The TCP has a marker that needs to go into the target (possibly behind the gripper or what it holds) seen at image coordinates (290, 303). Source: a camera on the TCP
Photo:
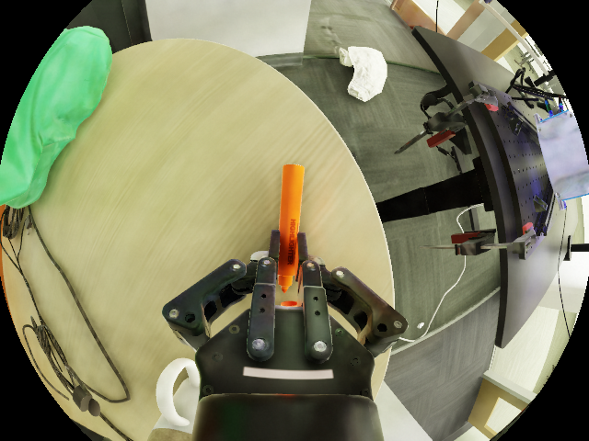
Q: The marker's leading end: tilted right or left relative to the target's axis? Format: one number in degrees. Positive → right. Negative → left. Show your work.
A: Leading end at x=284, y=293
50 mm back along its center line: x=288, y=235
If it were straight, that would be at x=283, y=235
The difference has a component of 5.3 px right
At about 1.22 px/mm, that's 5.3 / 1.22 = 4.3 mm
Its back end leans asin(4.3 / 50) = 5° that way, so its leading end points left
So: -5

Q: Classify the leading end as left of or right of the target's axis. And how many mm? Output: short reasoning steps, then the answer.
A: Leading end at x=284, y=293, target at x=290, y=303
Gap along the axis ≈ 9.0 mm
Pushed straight in, it lands at x=284, y=303
Its miss has a component of 5.6 px left
Scale that way ≈ 1.17 px/mm
Offset = 5.6 / 1.17 = 4.8 mm
So: Left, 4.8 mm

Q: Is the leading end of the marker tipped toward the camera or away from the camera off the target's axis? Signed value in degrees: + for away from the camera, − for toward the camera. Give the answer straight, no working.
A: +5
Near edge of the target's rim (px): x=290, y=305
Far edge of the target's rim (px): x=289, y=301
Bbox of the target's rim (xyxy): [283, 301, 297, 305]
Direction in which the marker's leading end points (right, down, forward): [-0.07, 1.00, 0.01]
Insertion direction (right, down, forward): [0.02, 1.00, -0.07]
